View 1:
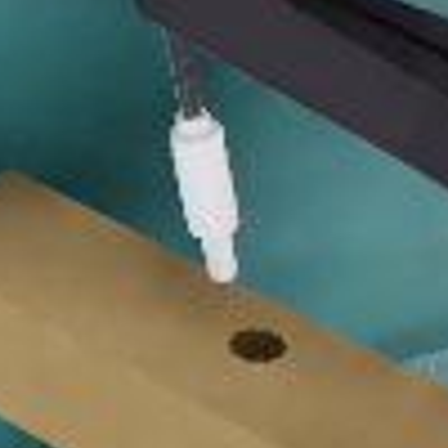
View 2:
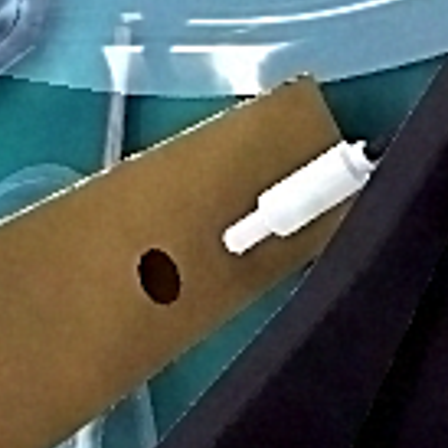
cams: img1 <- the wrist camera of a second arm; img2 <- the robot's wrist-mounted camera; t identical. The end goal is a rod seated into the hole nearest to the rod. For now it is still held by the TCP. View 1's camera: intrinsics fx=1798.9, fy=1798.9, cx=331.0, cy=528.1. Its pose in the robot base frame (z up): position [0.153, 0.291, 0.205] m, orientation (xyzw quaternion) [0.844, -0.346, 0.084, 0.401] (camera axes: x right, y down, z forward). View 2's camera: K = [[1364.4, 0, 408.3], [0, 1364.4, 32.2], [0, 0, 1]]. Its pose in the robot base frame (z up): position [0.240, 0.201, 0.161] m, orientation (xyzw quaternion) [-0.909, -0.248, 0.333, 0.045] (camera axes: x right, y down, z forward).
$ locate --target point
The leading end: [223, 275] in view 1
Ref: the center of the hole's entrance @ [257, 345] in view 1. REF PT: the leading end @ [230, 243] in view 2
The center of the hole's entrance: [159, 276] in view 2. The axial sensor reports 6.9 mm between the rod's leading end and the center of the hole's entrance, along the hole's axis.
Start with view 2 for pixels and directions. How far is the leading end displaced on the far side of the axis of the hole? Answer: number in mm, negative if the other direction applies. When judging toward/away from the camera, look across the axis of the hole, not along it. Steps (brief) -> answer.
View 2: leading end at [230, 243], hole at [159, 276]
View 1: leading end at [223, 275], hole at [257, 345]
Let g be the gap along the axis, d the offset away from view 2's camera, and s the offset downward in view 2
s ≈ -0.5 mm
In view 2 it looks 9.0 mm out along the axis: 0.74 g + 0.67 d = 9.0
In view 1 it looks -4.7 mm across the axis (right is positive): -0.75 d + 0.66 s = -4.7
Solving: g = 6.9 mm, d = 5.8 mm
=> 5.8
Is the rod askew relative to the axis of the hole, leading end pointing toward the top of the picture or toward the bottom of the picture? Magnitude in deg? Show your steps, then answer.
Leading end at [230, 243]
20 mm back along its center line: [362, 158]
If it were straight, that would be at [361, 188]
The difference has a component of 28.5 px toward the top of the picture
At about 8.89 px/mm, that's 28.5 / 8.89 = 3.2 mm
Its rear end leans asin(3.2 / 20) = 9° that way, so its leading end points toward the bottom of the picture
=> Down, 9°
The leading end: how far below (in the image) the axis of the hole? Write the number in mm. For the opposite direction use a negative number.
-0.5
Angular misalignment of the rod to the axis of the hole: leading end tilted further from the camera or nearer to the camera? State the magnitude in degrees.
Nearer, 10°
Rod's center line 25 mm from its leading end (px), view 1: [184, 79]
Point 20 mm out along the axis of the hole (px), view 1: [272, 196]
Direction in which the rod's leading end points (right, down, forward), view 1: [0.13, 0.76, 0.64]
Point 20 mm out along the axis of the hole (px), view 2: [288, 224]
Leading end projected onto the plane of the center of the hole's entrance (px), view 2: [189, 260]
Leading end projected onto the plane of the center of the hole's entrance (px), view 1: [219, 324]
